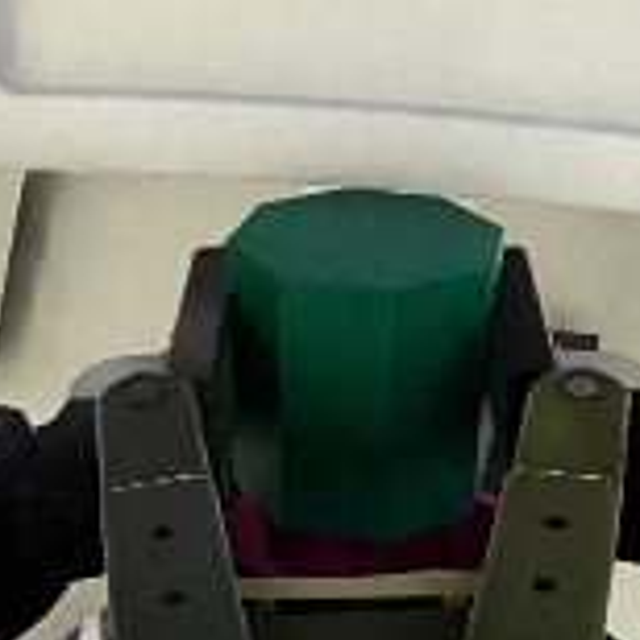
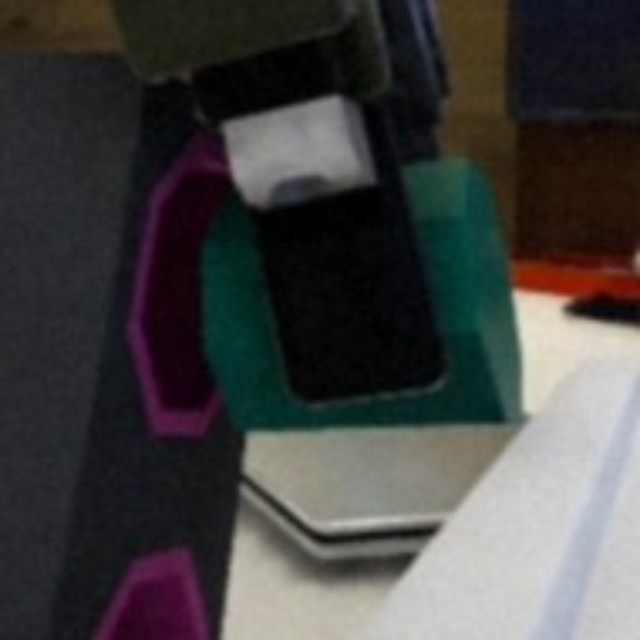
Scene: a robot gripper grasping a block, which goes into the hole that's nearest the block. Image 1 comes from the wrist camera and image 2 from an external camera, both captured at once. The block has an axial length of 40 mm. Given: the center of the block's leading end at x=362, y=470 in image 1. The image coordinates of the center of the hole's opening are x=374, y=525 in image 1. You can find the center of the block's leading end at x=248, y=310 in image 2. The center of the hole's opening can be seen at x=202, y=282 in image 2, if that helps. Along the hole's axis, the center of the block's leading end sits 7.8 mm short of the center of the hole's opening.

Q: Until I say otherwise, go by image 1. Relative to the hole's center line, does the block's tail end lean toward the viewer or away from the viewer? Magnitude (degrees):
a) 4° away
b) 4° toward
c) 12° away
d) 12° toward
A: d

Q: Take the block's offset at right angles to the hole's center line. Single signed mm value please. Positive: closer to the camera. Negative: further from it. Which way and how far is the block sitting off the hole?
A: -3.9

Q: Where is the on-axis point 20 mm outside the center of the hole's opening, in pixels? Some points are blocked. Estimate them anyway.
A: x=377, y=403

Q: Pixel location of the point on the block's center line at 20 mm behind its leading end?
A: x=364, y=356

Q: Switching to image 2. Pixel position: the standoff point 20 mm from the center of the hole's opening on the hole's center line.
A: x=317, y=296

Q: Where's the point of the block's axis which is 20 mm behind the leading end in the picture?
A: x=366, y=300

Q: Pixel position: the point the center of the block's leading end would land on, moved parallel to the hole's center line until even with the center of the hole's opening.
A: x=206, y=304

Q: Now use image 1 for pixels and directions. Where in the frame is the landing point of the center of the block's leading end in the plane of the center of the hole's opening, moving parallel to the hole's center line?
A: x=361, y=515

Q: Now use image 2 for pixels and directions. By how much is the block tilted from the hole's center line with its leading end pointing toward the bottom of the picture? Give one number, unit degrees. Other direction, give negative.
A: 11

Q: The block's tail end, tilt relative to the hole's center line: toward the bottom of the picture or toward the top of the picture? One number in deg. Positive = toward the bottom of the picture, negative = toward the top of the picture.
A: -11
